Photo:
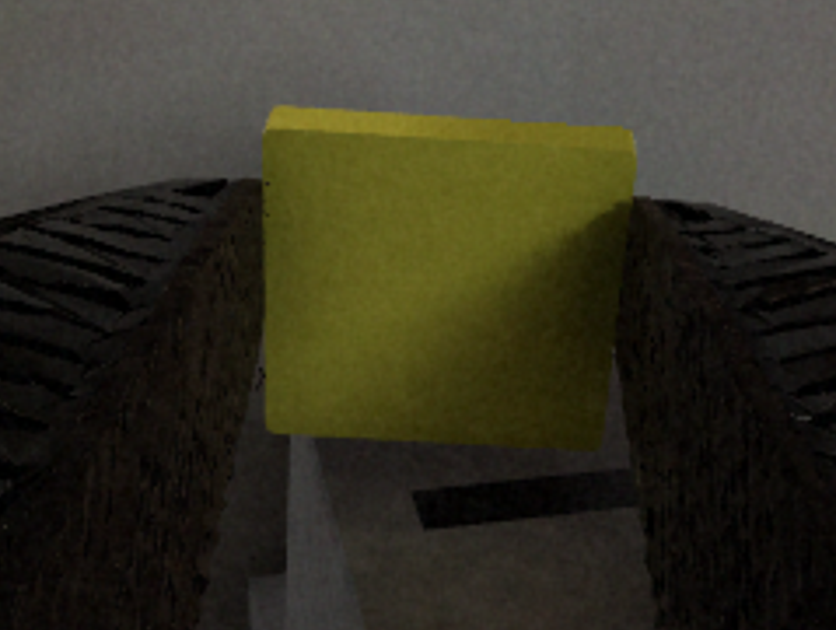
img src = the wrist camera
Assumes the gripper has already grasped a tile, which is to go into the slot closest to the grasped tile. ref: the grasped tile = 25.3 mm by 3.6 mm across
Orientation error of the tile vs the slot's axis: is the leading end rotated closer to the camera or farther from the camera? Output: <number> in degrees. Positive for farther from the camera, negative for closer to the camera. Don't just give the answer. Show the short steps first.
Leading end at (435, 428)
20 mm back along its center line: (448, 196)
If it were straight, that would be at (454, 194)
The difference has a component of 2.8 px closer to the camera
At about 6.43 px/mm, that's 2.8 / 6.43 = 0.4 mm
Its tail end leans asin(0.4 / 20) = 1° that way, so its leading end points farther from the camera
Final answer: 1

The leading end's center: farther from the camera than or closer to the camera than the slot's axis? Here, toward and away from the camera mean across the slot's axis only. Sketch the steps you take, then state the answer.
Leading end at (435, 428), slot at (577, 492)
Gap along the axis ≈ 7.4 mm
Pushed straight in, it lands at (428, 505)
Its miss has a component of 29.4 px closer to the camera
Scale that way ≈ 7.86 px/mm
Offset = 29.4 / 7.86 = 3.7 mm
Final answer: Closer

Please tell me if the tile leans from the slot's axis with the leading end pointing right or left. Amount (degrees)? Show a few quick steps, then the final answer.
Leading end at (435, 428)
20 mm back along its center line: (448, 196)
If it were straight, that would be at (454, 194)
The difference has a component of 5.7 px left
At about 14.27 px/mm, that's 5.7 / 14.27 = 0.4 mm
Its tail end leans asin(0.4 / 20) = 1° that way, so its leading end points right
Final answer: Right, 1°

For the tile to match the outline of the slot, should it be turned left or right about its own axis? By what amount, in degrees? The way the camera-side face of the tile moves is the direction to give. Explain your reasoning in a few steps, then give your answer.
Across its leading end, its midline runs from (268, 418) to (599, 437)
Matched to the slot, that would run from (268, 447) to (591, 410)
So it's rolled about 16° left
Final answer: Right, 16°

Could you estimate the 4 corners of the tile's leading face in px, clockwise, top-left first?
(272, 405), (598, 423), (601, 451), (265, 433)

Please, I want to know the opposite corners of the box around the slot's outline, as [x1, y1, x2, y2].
[409, 458, 739, 530]

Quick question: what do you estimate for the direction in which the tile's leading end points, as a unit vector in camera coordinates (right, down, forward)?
[-0.07, 0.88, 0.48]

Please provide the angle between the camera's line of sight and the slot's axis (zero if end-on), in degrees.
53°

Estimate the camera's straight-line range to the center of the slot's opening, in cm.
12.0 cm

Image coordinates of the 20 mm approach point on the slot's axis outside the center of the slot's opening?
(607, 278)

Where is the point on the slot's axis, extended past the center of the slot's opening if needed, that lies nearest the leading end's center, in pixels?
(588, 417)

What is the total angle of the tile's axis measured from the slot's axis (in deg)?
2°
